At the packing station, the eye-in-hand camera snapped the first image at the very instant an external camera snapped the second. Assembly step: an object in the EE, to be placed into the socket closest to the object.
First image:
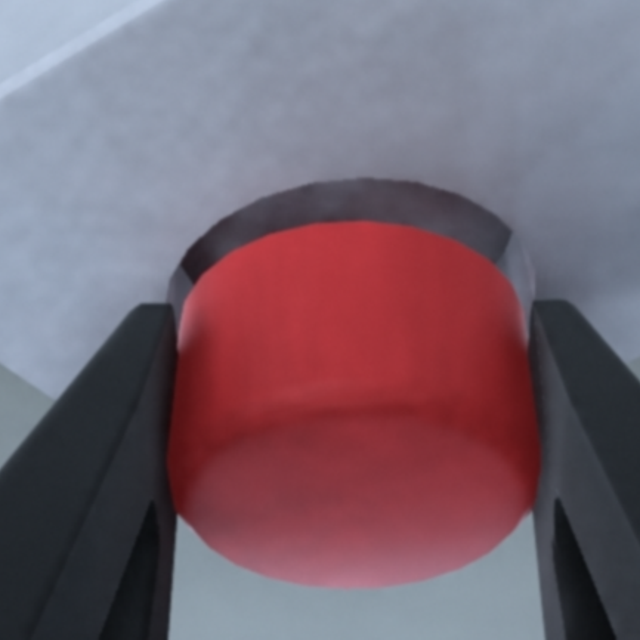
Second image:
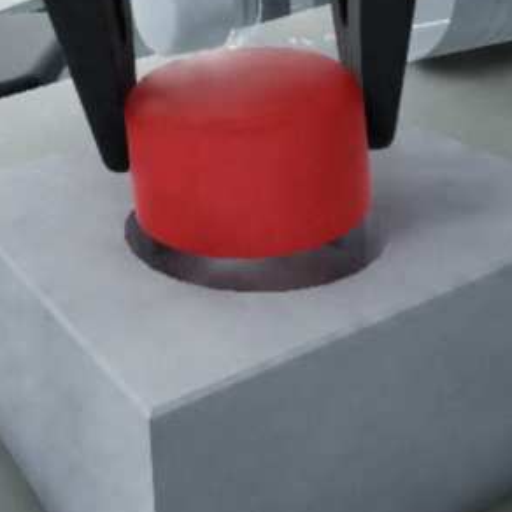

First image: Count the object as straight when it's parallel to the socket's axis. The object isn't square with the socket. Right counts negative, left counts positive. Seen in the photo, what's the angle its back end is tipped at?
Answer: 4°
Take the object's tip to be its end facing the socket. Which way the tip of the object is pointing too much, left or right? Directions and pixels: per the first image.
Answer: It points too much to the right.
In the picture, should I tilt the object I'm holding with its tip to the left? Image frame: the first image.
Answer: Yes
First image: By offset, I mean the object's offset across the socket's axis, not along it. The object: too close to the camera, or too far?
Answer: Too close
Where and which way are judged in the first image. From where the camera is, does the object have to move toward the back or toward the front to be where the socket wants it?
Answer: back
